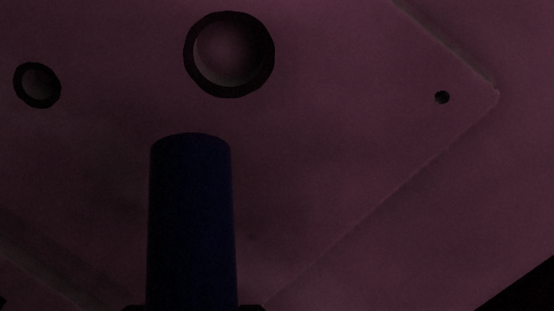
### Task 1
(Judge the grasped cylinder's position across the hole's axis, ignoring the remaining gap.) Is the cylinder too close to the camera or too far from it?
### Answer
Too far

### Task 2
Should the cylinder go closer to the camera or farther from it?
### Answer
Closer

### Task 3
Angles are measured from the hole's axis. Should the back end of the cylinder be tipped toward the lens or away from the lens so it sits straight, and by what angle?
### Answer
Toward the lens, 35°

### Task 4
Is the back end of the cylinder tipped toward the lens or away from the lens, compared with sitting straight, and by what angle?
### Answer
Away from the lens, 35°

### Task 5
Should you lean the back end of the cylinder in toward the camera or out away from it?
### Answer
toward

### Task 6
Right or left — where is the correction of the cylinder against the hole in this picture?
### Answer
Right

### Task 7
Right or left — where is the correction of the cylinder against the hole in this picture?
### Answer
Right

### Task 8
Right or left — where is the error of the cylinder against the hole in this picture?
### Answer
Left

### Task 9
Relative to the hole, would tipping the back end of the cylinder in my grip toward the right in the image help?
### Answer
No

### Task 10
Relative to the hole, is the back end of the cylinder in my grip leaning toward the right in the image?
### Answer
Yes

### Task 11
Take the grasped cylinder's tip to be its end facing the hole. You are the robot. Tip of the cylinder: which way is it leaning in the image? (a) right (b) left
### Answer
b
